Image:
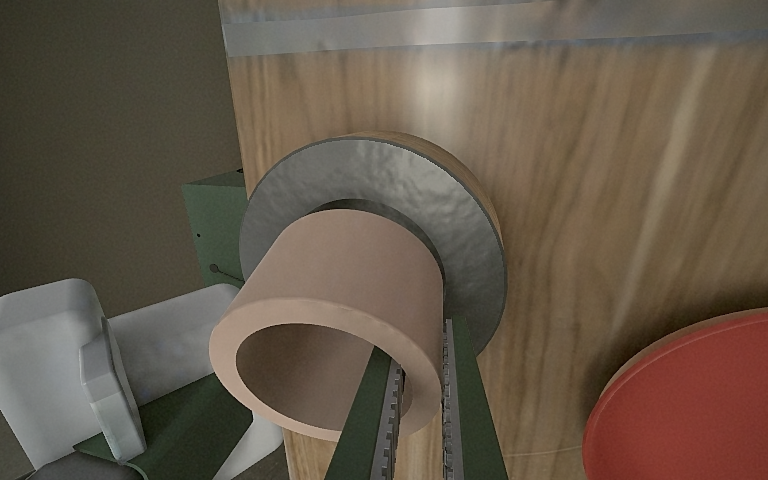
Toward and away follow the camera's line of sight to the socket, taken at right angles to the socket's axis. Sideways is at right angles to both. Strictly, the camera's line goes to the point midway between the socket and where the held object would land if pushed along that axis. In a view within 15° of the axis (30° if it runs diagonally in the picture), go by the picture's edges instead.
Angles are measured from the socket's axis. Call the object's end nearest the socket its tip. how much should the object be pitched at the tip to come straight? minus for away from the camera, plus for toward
-8°
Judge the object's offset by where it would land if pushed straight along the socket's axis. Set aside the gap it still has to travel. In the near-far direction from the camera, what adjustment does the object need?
Move it farther from the camera.
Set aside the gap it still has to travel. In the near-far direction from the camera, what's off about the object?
It's too near the camera.
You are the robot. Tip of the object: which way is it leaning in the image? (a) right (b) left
b
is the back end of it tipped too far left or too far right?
right
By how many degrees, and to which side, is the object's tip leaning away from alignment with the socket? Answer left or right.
12 degrees, left
